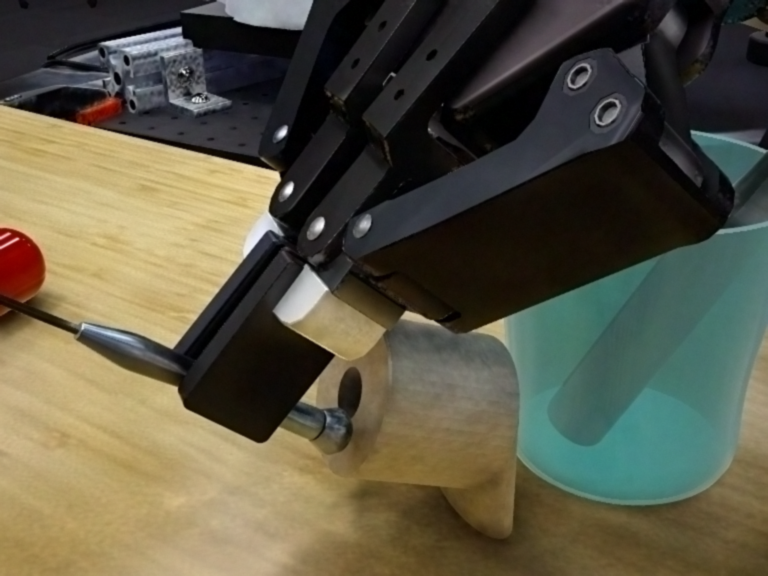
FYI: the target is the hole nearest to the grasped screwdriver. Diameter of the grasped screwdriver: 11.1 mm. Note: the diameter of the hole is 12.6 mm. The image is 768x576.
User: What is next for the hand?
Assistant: Swing the grasped screwdriver's rear end 13° toward the bottom of the picture and 10° away from the viewer, pivoting on its leading end. Move the grasped screwdriver 9.8 mm toward the top of the picture and 5.3 mm away from the viewer. Then push it straight in.

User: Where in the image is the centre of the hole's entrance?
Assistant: x=349, y=393

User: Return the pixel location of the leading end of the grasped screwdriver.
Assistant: x=341, y=435

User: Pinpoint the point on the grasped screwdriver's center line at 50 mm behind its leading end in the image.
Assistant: x=150, y=359

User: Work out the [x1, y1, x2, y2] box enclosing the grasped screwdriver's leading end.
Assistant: [327, 414, 356, 456]

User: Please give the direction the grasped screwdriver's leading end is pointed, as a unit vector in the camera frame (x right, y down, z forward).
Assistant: [0.74, 0.39, 0.55]

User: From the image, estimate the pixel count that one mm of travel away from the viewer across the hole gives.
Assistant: 1.8

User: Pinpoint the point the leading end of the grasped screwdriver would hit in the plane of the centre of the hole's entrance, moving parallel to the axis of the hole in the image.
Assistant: x=354, y=436

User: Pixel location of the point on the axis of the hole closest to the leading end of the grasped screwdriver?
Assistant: x=337, y=391
